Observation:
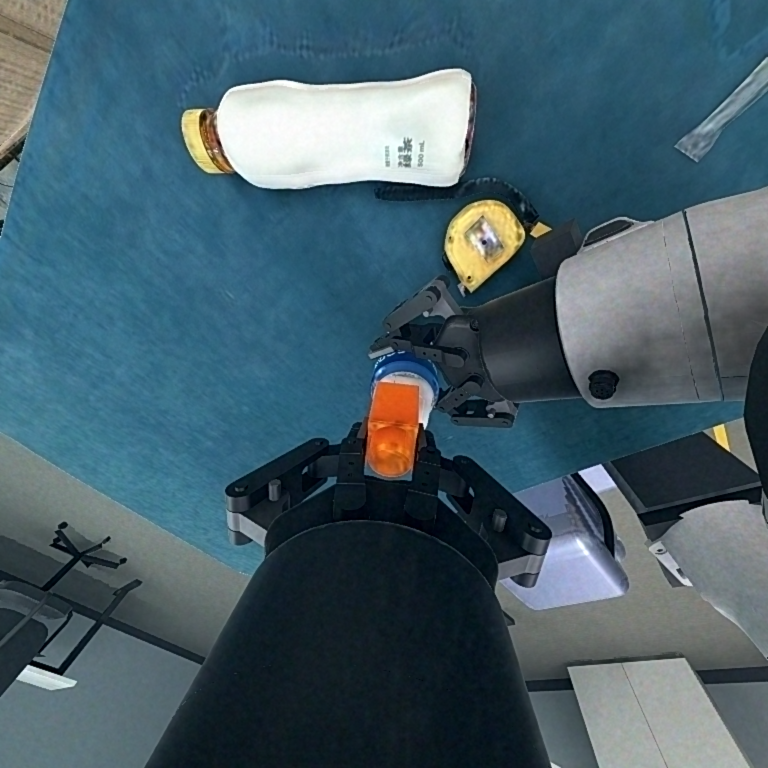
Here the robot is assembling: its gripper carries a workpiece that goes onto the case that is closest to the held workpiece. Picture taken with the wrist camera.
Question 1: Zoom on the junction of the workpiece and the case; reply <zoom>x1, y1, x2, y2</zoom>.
<zoom>320, 340, 460, 480</zoom>
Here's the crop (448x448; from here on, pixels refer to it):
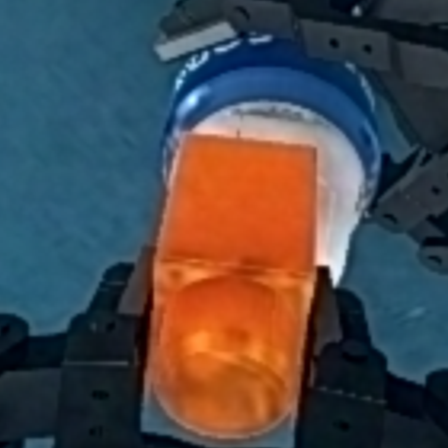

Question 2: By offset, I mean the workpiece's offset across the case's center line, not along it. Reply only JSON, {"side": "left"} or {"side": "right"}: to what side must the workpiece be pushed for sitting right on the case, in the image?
{"side": "right"}

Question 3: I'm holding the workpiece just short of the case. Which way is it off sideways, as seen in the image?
Left.

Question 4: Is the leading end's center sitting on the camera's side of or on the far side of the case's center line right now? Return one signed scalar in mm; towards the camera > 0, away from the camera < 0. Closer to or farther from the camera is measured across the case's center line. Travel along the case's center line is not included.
5

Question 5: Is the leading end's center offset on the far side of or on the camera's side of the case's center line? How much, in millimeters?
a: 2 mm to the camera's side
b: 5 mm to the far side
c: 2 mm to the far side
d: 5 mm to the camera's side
d

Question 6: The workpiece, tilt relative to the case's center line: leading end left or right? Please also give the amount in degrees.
1° left

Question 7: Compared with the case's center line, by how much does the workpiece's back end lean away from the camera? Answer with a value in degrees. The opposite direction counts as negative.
4

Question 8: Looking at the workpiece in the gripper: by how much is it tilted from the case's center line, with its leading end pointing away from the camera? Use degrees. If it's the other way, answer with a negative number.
-4

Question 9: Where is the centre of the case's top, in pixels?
[261, 236]

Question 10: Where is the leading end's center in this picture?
[237, 241]

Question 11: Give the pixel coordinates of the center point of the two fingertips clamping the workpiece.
[230, 305]

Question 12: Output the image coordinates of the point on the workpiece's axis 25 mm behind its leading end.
[229, 318]

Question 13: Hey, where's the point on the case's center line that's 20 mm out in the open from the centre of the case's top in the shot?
[255, 289]

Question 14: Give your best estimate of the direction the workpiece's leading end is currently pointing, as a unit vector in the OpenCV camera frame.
[0.11, -0.57, 0.81]

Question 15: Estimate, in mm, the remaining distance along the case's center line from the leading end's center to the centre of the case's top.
9 mm

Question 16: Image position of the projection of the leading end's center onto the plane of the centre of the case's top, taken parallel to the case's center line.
[241, 218]

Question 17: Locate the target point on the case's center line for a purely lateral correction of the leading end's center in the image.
[259, 260]

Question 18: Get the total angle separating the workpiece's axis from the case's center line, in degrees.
4
